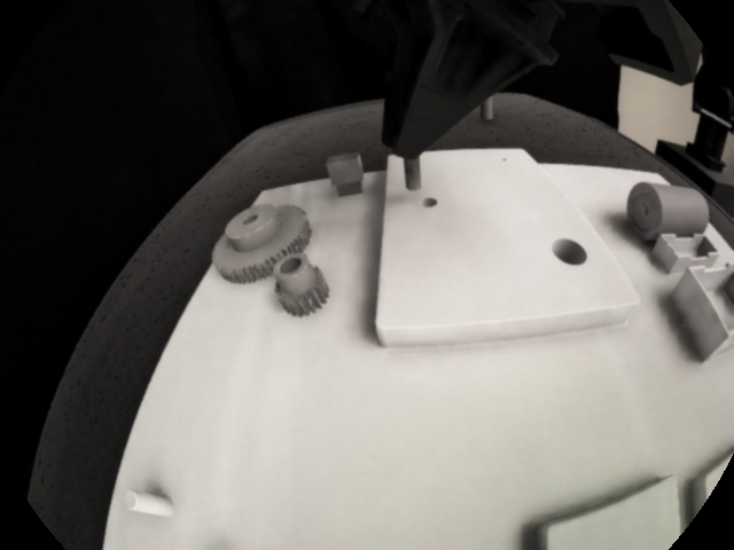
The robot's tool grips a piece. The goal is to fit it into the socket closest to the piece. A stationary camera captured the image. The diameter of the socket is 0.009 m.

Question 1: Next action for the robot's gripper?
Move the piece 6.9 mm right and 3.7 mm to the near side. Then push it straight in.
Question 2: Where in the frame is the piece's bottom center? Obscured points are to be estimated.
(413, 187)
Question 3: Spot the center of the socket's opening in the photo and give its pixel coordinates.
(428, 202)
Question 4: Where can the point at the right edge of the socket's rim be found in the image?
(437, 201)
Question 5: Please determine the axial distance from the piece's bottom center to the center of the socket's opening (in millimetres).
7.4 mm
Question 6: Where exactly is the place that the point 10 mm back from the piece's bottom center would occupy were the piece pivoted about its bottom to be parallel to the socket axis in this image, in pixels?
(411, 169)
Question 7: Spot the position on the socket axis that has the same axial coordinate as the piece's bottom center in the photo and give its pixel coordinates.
(427, 189)
